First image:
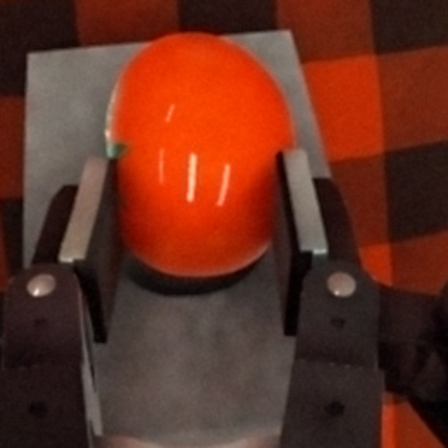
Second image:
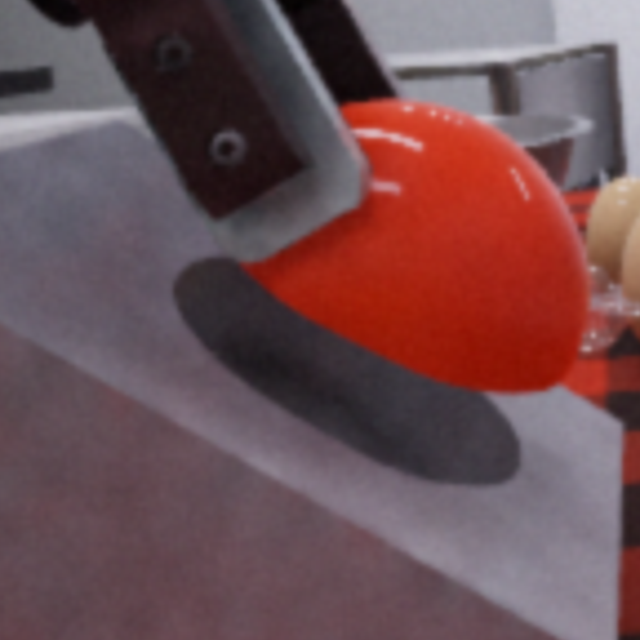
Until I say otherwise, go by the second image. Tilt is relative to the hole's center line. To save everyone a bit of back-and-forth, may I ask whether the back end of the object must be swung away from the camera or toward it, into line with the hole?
Away
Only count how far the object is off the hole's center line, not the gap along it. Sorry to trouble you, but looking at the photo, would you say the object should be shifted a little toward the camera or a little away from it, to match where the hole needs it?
away
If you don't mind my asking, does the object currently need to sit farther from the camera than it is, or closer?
farther
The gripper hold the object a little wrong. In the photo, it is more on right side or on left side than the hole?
Left side
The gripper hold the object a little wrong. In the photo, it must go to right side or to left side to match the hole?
Right side
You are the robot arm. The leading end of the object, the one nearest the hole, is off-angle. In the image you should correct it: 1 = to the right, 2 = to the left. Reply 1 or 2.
2
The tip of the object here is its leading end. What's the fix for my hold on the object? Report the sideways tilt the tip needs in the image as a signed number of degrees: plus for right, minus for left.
-4.2°
